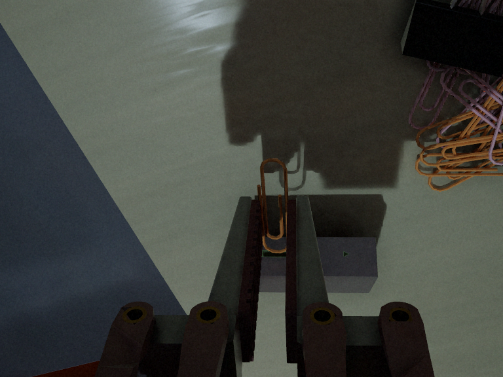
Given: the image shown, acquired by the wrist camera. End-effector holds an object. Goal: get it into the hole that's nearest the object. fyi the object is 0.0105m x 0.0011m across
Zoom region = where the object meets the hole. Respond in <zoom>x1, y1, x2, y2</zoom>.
<zoom>220, 190, 340, 310</zoom>
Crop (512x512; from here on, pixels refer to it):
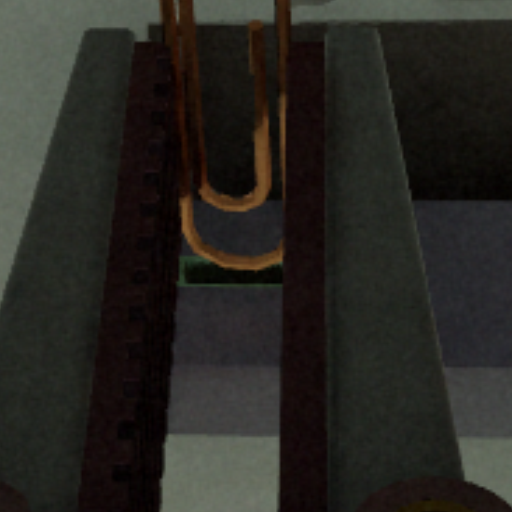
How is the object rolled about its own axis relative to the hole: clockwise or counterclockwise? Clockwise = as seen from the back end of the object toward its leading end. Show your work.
Across its leading end, its midline runs from (200, 262) to (282, 269)
Matched to the hole, that would run from (200, 266) to (282, 266)
So it's rolled about 6° clockwise
Answer: clockwise
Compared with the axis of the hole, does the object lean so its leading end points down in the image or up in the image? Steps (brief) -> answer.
Leading end at (241, 266)
30 mm back along its center line: (225, 27)
If it were straight, that would be at (226, 165)
The difference has a component of 148.1 px up in the image
At about 12.07 px/mm, that's 148.1 / 12.07 = 12.3 mm
Its back end leans asin(12.3 / 30) = 24° that way, so its leading end points down in the image
Answer: down
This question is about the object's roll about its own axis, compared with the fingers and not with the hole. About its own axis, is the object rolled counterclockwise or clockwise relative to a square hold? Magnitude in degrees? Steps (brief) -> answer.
Across its leading end, its midline runs from (200, 262) to (282, 269)
Square in the fingers, that would run from (200, 266) to (282, 265)
So it's rolled about 7° clockwise
Answer: 7° clockwise
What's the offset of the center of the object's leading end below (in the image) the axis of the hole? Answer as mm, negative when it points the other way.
0.9
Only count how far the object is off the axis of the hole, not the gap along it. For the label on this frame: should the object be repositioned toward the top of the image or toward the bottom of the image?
Top
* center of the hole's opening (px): (247, 271)
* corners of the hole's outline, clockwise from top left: (183, 259), (312, 259), (312, 284), (182, 283)
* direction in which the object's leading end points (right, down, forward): [0.07, 0.71, 0.70]
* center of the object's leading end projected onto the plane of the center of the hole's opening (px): (243, 281)
